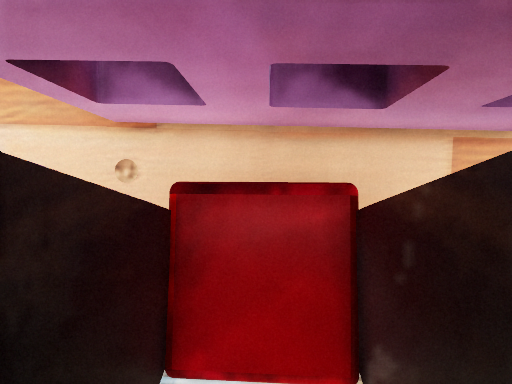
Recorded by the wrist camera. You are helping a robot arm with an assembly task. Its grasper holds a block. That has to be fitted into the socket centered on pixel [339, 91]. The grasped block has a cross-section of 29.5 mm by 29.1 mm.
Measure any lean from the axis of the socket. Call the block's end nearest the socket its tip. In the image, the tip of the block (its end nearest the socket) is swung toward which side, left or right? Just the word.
left
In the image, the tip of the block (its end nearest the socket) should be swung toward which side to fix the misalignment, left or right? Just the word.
right
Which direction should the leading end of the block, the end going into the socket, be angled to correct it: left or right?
right
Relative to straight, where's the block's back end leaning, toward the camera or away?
It's leaning toward the camera.
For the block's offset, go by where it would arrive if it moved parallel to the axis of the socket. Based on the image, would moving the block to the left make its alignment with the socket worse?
Yes
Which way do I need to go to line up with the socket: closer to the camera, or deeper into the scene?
Deeper into the scene.
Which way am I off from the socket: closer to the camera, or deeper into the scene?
Closer to the camera.
